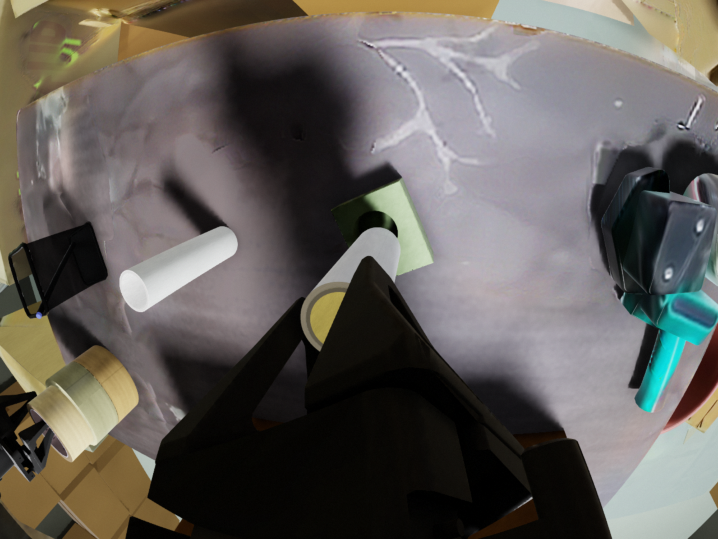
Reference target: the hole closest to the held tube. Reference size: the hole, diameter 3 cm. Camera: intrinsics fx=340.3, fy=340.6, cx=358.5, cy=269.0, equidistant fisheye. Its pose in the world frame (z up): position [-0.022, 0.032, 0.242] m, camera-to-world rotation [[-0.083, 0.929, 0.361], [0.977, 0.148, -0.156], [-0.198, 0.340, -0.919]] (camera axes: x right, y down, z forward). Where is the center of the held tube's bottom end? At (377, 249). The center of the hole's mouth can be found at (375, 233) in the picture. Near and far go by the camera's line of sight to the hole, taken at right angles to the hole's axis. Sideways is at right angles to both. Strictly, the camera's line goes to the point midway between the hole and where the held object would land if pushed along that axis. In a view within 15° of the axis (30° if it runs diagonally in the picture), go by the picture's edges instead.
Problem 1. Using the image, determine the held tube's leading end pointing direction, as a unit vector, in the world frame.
[0.07, -0.03, -1.00]
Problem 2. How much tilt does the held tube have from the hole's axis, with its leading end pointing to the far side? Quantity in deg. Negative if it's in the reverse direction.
4
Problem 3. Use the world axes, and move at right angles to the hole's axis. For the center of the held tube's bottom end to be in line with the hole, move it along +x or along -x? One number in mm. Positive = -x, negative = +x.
7.9
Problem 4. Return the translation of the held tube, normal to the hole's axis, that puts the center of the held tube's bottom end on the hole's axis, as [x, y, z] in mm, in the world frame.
[-7.9, -4.1, 0.0]
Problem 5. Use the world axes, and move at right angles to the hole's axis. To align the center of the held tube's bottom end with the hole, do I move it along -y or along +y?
-y
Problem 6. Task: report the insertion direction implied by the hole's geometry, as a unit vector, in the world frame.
[0.00, 0.00, -1.00]
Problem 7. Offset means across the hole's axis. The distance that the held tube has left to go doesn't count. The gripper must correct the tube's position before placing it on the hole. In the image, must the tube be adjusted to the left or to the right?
To the left
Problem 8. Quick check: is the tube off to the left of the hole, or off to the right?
It's off to the right.
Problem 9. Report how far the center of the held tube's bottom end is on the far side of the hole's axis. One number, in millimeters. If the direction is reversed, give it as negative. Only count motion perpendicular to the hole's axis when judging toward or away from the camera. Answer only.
5.7
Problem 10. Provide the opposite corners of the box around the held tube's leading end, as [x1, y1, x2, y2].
[355, 227, 400, 271]
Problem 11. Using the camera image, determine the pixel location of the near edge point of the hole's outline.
(386, 213)
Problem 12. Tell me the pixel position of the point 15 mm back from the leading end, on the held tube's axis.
(375, 255)
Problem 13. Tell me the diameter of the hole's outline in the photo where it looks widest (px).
45 px
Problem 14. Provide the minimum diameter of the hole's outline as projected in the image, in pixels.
43 px
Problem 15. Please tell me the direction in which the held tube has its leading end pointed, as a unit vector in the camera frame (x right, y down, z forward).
[0.16, -0.28, 0.95]
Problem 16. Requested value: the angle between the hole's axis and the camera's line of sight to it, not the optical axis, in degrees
17°
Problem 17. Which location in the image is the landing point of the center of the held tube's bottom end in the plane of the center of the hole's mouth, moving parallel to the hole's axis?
(380, 245)
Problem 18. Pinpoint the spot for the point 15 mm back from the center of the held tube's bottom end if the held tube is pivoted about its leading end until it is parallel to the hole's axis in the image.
(374, 256)
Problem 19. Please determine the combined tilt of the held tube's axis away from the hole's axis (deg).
4°
